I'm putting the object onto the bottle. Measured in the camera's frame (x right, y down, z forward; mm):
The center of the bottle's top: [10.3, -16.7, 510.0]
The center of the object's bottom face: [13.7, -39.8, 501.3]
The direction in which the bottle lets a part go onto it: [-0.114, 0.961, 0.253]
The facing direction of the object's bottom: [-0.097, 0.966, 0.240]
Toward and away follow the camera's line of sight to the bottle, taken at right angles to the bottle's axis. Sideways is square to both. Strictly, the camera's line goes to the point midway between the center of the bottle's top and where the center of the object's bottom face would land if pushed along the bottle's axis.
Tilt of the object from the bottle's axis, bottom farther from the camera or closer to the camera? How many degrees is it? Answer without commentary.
closer, 1°

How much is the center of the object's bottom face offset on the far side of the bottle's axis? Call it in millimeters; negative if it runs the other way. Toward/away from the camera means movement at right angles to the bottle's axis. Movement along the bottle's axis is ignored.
-2.4

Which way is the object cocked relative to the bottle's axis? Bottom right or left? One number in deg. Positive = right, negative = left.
1

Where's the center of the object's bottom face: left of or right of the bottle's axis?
right
